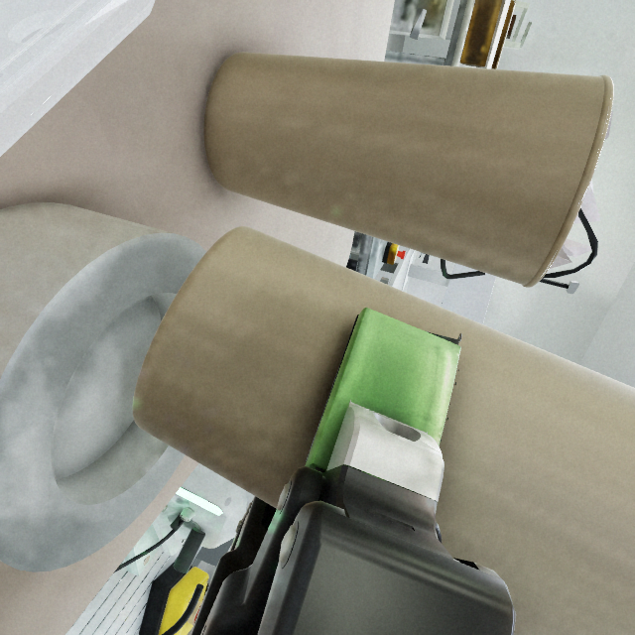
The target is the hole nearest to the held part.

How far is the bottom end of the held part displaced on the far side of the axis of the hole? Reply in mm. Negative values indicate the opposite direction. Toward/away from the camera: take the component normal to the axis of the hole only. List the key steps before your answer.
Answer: Leading end at (194, 323), hole at (143, 395)
Gap along the axis ≈ 14.3 mm
Pushed straight in, it lands at (154, 310)
Its miss has a component of 24.3 px closer to the camera
Scale that way ≈ 1.76 px/mm
Offset = 24.3 / 1.76 = 13.8 mm
=> -13.8
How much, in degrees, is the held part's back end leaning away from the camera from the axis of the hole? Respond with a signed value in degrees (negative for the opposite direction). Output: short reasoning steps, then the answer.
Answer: If it were straight, the held part would be seen about 61° from end-on
It's seen about 77° from end-on
Its back end leans 77 - 61 = 16° farther from the camera, so its leading end points closer to the camera
=> 16
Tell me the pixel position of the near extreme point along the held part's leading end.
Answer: (167, 303)
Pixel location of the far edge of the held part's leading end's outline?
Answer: (211, 335)
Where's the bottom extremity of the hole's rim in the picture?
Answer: (97, 503)
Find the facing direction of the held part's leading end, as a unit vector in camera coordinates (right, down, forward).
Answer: [-0.90, -0.44, -0.01]
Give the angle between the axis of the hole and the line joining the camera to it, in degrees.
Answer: 59°
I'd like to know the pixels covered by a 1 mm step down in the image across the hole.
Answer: 3.2
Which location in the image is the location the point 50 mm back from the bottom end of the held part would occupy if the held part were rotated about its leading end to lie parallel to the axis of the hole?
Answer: (351, 375)
